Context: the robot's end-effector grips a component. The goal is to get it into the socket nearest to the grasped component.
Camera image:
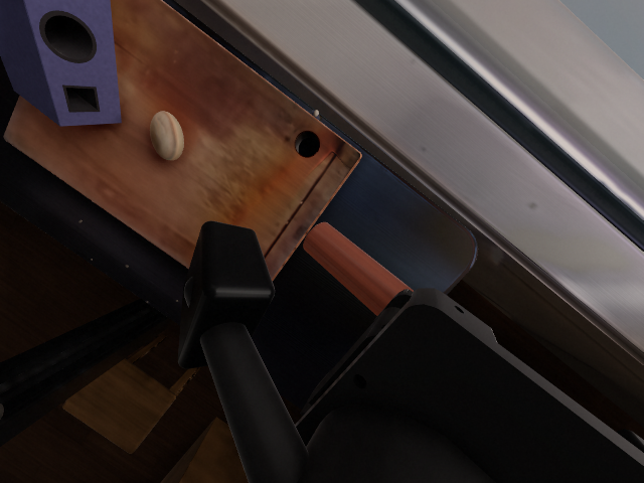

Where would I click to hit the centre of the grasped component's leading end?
[315, 235]
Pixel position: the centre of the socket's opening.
[70, 39]
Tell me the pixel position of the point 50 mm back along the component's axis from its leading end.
[359, 273]
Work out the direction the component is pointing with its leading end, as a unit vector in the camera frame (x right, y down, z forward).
[-0.71, -0.60, 0.38]
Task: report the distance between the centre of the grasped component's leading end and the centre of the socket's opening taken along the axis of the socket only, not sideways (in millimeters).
280.9 mm
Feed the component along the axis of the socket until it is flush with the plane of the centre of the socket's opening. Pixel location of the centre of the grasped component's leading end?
[43, 16]
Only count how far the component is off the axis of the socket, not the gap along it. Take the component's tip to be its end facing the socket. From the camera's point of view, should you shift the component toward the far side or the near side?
The far side
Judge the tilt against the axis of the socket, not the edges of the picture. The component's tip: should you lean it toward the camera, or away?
toward
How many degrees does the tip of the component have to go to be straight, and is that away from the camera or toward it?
25°, toward the camera
